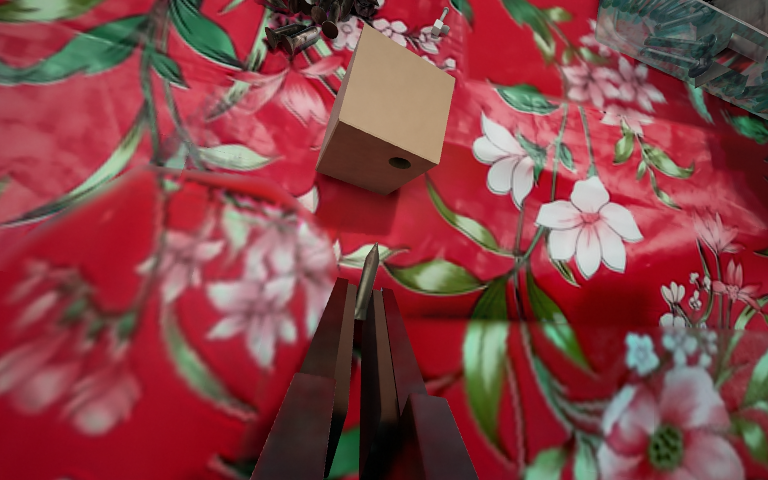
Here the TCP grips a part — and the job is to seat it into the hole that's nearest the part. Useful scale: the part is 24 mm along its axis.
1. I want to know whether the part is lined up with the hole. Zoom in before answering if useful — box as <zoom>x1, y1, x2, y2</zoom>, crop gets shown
<zoom>280, 120, 540, 380</zoom>
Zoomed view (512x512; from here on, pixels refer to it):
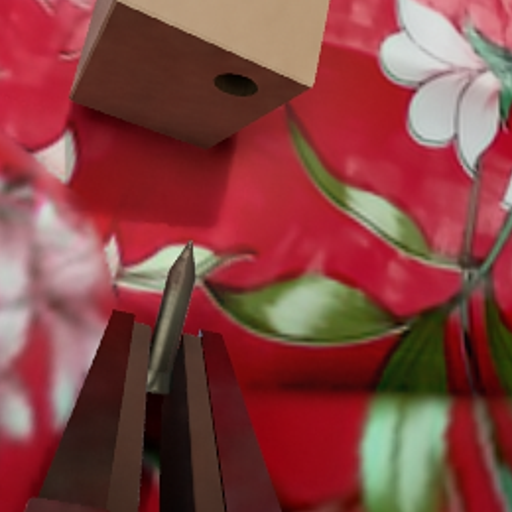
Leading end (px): [190, 240]
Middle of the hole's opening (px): [235, 85]
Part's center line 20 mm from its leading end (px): [160, 359]
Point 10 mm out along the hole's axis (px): [223, 140]
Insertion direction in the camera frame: [0.21, -0.96, 0.17]
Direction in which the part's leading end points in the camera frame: [0.25, -0.97, -0.05]
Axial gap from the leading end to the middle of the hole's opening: 28 mm
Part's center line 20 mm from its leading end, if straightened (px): [162, 365]
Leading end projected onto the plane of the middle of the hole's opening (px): [225, 84]

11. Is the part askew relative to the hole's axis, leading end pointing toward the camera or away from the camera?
Toward

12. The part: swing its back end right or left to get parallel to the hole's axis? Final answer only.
Right

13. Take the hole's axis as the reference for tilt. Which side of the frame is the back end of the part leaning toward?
Left

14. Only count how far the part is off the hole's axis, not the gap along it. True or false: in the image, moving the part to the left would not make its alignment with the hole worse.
False
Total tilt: 12.8°
